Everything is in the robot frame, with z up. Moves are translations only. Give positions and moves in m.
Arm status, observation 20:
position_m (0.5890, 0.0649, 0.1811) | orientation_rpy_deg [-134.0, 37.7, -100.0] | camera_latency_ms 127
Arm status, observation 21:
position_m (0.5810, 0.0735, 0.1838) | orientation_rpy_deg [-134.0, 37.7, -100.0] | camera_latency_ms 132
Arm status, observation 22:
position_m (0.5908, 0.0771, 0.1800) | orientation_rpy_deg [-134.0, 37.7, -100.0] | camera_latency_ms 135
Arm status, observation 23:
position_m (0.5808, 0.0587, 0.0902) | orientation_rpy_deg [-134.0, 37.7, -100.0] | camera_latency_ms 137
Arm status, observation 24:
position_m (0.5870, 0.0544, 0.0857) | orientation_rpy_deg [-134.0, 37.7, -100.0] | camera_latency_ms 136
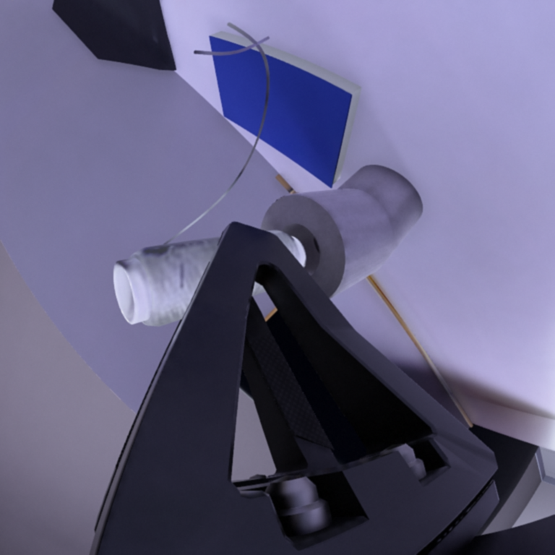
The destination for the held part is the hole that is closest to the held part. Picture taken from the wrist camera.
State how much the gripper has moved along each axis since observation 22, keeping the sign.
(-0.0038, -0.0227, -0.0943)

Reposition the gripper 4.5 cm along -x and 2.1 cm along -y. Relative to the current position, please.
(-0.0450, -0.0210, 0.0000)
